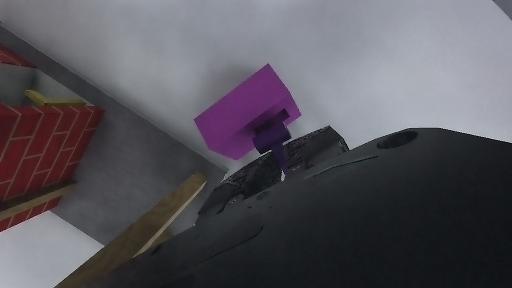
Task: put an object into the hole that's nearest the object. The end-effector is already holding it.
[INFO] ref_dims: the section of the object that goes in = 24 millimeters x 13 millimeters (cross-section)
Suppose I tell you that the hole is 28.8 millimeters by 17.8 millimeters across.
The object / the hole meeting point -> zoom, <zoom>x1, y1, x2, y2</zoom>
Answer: <zoom>200, 90, 310, 200</zoom>
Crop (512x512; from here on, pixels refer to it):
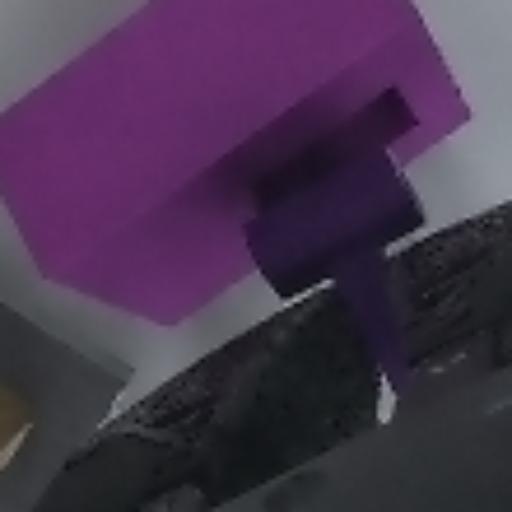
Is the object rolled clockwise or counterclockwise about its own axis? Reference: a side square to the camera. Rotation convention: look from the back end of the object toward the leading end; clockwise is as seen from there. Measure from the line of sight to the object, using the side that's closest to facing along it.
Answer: counterclockwise
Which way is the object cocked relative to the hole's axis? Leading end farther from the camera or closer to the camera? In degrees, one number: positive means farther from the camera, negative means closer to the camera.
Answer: -18
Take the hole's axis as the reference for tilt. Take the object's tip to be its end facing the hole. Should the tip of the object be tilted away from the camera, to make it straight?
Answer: Yes
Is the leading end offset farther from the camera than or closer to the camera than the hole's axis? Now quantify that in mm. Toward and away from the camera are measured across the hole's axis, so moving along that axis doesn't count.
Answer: 6.7 mm closer
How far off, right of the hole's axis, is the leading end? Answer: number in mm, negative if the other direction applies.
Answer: -4.2
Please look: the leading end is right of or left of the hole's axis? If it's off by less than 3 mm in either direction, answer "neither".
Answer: left
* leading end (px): (314, 185)
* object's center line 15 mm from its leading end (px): (363, 274)
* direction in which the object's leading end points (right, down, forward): [-0.48, -0.87, 0.06]
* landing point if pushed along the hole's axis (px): (297, 159)
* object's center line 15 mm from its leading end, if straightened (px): (367, 266)
